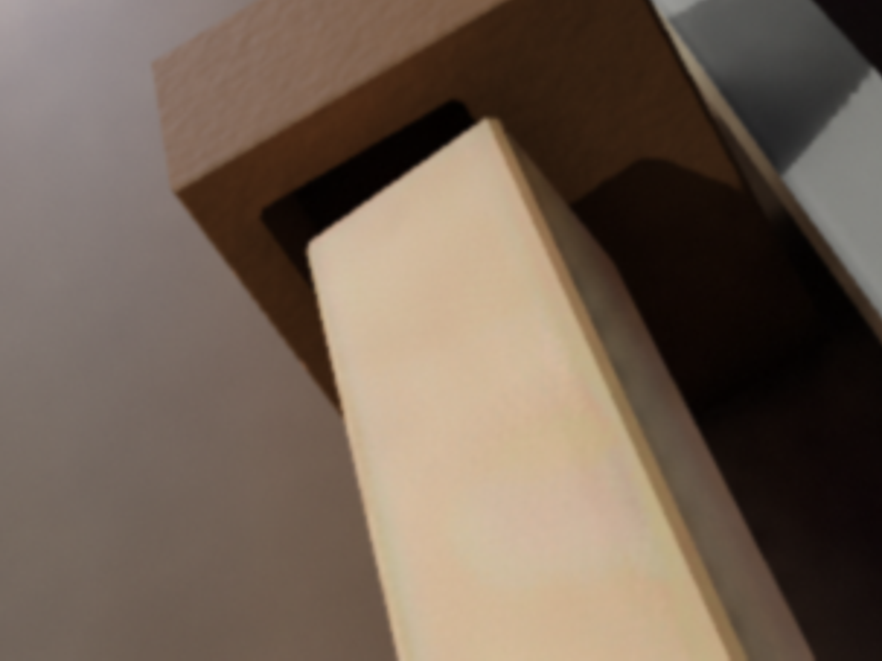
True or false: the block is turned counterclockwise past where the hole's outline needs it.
True
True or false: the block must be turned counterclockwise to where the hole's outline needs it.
False
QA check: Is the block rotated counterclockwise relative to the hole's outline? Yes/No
Yes
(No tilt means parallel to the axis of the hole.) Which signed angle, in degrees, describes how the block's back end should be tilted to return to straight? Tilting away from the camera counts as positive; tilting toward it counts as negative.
+1.7°
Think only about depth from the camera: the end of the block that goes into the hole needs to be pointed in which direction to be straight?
Toward the camera
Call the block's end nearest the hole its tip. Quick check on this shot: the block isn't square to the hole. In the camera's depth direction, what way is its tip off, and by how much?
Away from the camera, 1.7°
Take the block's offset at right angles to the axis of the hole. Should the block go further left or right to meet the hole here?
left
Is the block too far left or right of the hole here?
right
